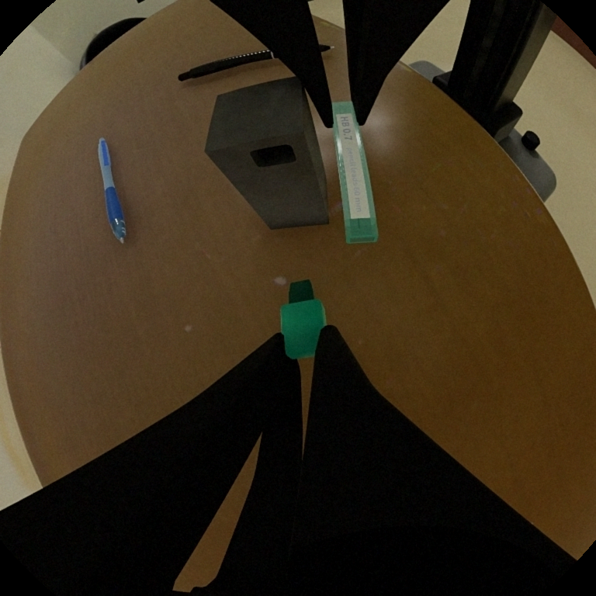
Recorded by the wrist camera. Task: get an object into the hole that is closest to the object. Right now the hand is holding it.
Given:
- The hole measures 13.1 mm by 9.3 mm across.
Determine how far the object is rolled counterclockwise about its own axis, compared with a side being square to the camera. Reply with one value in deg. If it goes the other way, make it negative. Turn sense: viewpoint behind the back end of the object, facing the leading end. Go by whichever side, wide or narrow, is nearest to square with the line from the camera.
13
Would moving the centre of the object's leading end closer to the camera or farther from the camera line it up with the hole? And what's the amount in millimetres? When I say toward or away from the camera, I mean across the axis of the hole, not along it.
Closer, 1.8 mm
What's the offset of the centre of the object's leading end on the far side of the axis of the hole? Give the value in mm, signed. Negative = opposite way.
1.8
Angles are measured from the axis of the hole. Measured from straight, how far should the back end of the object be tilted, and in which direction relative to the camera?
19°, away from the camera
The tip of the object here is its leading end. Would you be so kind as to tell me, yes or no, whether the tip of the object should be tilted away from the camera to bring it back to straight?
No
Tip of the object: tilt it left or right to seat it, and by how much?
Right by 2°
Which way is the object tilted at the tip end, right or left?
Left
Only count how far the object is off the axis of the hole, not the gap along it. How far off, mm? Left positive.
-7.8 mm
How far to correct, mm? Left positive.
7.8 mm
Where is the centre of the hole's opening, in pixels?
[273, 156]
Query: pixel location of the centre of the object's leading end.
[300, 283]
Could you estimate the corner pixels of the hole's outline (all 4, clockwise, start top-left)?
[248, 151], [290, 143], [297, 161], [258, 167]
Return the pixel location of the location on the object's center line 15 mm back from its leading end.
[305, 337]
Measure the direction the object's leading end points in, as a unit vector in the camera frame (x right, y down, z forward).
[-0.07, -0.89, 0.44]
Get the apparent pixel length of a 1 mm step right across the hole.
3.3
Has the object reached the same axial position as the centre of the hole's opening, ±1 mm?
No
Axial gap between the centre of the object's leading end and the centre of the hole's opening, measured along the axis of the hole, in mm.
39.6 mm
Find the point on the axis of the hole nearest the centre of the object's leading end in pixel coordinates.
[271, 281]
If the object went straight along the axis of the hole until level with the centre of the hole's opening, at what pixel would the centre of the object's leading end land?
[298, 159]
